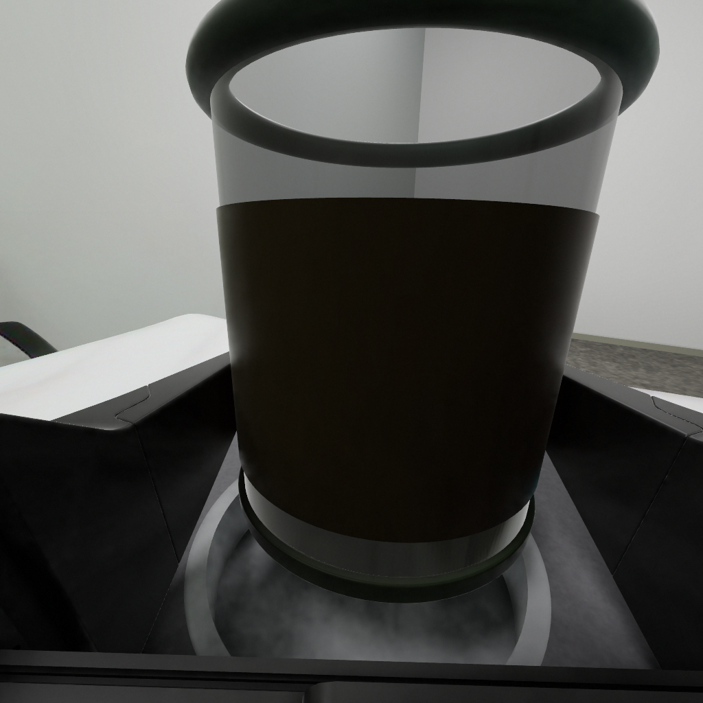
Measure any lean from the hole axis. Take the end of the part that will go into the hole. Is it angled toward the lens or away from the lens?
Toward the lens
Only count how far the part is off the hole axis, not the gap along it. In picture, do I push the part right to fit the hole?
No
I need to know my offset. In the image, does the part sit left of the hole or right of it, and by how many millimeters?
Right of it, 4.3 mm
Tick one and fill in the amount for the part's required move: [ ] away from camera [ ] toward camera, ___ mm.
Toward camera, 10.8 mm
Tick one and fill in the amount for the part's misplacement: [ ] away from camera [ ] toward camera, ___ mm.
Away from camera, 10.8 mm
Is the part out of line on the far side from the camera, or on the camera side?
On the far side from the camera, 10.8 mm.
